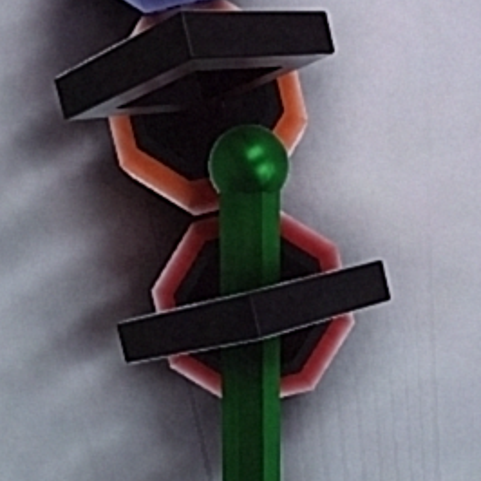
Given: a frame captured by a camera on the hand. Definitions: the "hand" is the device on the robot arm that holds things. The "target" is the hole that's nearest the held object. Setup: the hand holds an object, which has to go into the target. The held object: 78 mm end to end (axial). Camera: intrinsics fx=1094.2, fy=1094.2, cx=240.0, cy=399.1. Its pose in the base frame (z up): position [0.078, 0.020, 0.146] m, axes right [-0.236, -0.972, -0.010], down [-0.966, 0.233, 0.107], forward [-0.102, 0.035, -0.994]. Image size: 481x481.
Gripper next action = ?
Swing the object's rear end 13.2° right and 5.0° towards the camera, pivoting on its leading end. Shift the object 2.6 mm left and 2.7 mm away from the camera. Then slide it straight in.
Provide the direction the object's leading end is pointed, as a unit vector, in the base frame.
[0.97, -0.23, 0.09]
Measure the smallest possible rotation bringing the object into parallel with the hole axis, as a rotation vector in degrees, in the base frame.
[0, 5, 13]
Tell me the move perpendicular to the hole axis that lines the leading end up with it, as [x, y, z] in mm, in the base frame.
[0.0, 2.6, -2.7]
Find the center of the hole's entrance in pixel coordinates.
[199, 86]
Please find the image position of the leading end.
[248, 124]
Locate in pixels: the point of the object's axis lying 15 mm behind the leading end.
[250, 349]
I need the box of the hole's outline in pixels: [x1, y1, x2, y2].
[114, 65, 284, 107]
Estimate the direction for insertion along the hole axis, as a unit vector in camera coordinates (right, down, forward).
[-0.24, -0.97, -0.10]
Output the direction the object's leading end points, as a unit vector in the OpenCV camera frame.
[-0.01, -0.98, -0.19]
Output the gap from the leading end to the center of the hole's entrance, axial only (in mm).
3.6
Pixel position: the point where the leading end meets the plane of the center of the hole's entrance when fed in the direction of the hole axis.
[235, 69]
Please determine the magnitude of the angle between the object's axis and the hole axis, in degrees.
14.1
